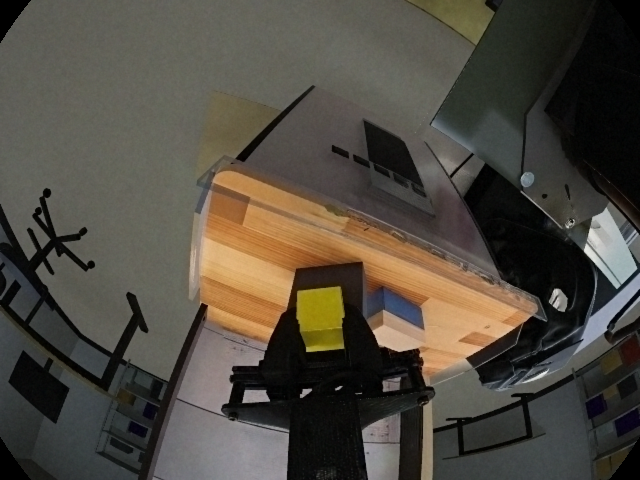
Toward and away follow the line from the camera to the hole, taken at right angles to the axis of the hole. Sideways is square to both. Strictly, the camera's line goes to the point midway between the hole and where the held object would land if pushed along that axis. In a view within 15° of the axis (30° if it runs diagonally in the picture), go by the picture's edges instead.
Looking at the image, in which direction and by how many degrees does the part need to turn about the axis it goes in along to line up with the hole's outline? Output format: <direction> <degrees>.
clockwise 8

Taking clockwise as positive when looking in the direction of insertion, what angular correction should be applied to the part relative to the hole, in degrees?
8°

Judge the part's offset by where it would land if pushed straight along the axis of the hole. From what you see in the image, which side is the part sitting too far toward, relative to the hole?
The right

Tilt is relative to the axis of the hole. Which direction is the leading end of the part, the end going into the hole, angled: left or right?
left

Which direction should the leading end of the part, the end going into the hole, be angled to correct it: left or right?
right

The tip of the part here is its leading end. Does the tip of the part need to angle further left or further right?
Further right

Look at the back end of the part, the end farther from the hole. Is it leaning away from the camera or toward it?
Toward it
